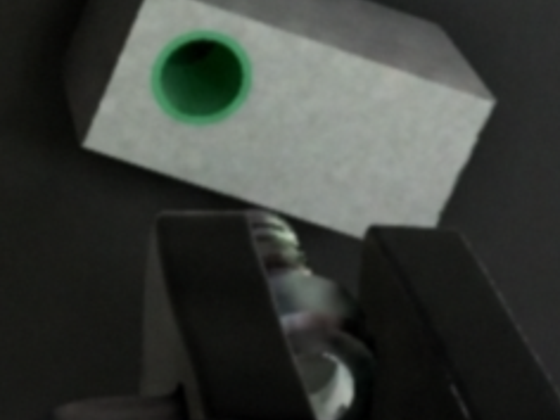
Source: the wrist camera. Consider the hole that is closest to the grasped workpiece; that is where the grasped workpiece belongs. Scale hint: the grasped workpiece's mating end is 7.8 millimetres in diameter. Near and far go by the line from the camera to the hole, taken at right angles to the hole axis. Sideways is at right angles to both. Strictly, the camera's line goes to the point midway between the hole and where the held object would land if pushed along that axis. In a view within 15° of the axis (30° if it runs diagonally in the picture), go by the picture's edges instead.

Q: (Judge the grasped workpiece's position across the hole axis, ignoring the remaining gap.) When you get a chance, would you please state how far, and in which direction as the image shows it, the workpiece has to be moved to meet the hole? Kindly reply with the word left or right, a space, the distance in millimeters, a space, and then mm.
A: right 2 mm
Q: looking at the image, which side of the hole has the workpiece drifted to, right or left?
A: left
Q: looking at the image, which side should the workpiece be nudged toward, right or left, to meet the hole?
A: right
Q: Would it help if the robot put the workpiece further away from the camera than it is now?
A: No
